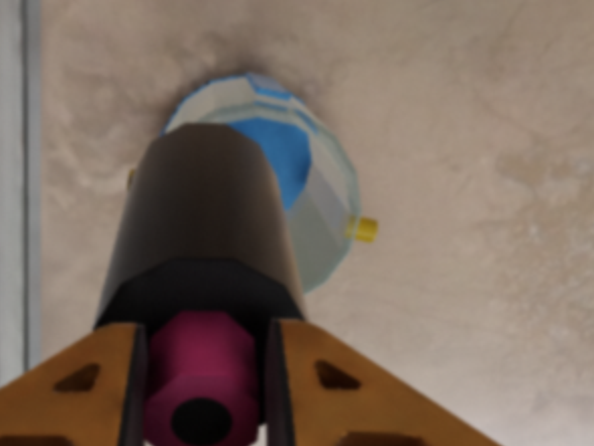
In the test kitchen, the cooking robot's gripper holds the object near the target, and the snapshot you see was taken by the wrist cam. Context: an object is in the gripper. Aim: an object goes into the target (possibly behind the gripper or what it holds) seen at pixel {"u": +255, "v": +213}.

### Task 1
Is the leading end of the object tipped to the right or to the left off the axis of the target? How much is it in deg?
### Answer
Right, 0.4°

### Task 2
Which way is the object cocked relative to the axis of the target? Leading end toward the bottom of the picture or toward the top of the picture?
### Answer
Up

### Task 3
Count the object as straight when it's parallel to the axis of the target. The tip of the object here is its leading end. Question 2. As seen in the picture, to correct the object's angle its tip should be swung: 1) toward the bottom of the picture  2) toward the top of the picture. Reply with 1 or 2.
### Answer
1

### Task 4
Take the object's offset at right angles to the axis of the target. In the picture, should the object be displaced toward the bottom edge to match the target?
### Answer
Yes
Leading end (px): [204, 192]
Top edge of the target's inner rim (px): [256, 117]
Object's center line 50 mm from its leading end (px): [203, 297]
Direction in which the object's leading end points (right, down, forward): [-0.03, -0.45, 0.89]
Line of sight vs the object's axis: 20.7°
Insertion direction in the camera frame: [-0.03, -0.32, 0.95]
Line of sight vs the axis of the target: 14.6°
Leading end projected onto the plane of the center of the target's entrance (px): [204, 183]
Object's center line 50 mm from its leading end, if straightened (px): [204, 258]
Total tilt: 8.2°
